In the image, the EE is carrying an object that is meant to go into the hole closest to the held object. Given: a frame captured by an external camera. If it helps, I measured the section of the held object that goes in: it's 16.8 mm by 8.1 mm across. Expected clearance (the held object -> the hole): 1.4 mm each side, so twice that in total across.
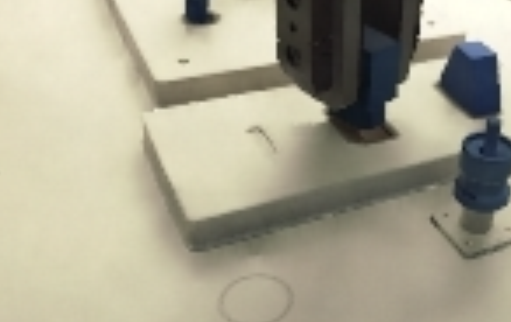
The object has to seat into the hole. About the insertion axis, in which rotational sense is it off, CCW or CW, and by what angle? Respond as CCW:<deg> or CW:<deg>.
CCW:22
